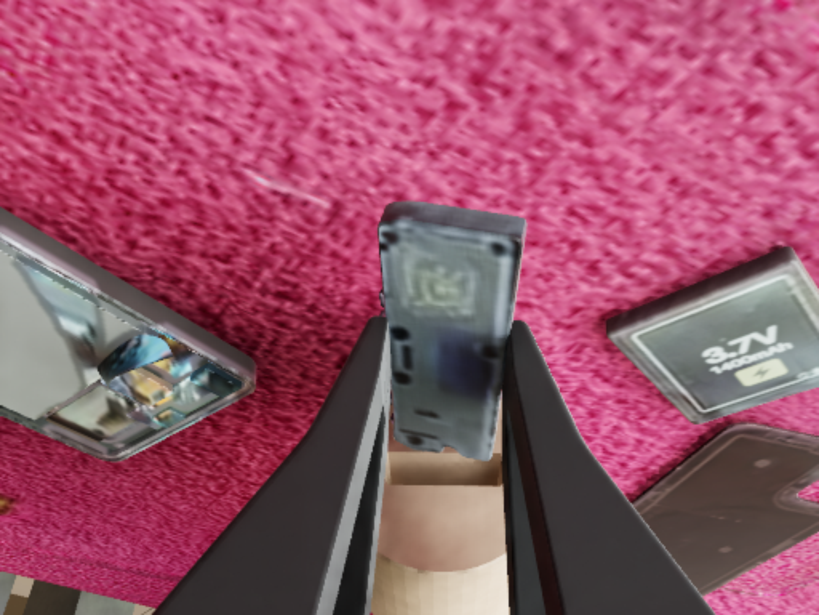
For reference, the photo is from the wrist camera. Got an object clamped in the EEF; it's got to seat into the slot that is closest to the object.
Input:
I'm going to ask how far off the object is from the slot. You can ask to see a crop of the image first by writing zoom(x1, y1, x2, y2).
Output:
zoom(300, 155, 760, 615)
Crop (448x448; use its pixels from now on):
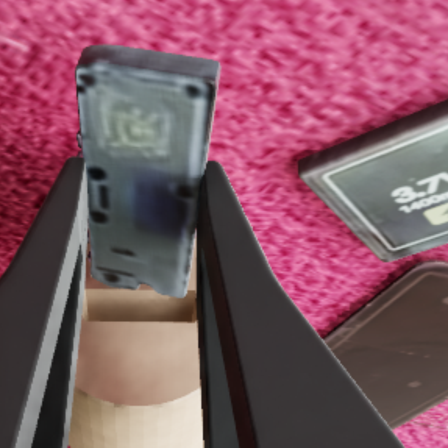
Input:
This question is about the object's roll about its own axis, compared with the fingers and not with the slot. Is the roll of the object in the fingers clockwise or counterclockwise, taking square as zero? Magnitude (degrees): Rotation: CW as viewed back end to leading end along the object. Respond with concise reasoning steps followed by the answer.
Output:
Across its leading end, its midline runs from [98, 275] to [181, 292]
Square in the fingers, that would run from [97, 282] to [182, 285]
So it's rolled about 11° clockwise
Answer: 11° clockwise
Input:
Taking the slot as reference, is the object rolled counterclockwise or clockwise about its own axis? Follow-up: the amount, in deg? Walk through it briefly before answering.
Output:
Across its leading end, its midline runs from [98, 275] to [181, 292]
Matched to the slot, that would run from [97, 283] to [182, 284]
So it's rolled about 13° clockwise
Answer: 13° clockwise
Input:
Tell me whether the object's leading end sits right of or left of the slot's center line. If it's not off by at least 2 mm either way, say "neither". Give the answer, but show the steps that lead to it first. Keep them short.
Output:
Leading end at [139, 284], slot at [137, 305]
Gap along the axis ≈ 4.1 mm
Pushed straight in, it lands at [139, 293]
Its miss has a component of 2.0 px right
Scale that way ≈ 4.58 px/mm
Offset = 2.0 / 4.58 = 0.4 mm
Answer: neither
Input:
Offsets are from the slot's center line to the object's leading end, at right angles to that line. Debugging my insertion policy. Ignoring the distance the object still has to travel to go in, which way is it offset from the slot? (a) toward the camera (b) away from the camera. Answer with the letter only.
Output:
b
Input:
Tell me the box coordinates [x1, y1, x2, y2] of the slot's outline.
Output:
[78, 289, 196, 322]
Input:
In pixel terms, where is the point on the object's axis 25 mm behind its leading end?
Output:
[140, 216]
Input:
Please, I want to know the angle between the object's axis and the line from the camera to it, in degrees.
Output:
30
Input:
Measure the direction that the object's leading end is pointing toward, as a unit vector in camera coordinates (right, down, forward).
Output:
[0.02, 0.65, 0.76]
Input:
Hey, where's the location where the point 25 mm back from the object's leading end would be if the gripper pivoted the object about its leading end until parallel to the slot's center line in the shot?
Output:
[139, 218]
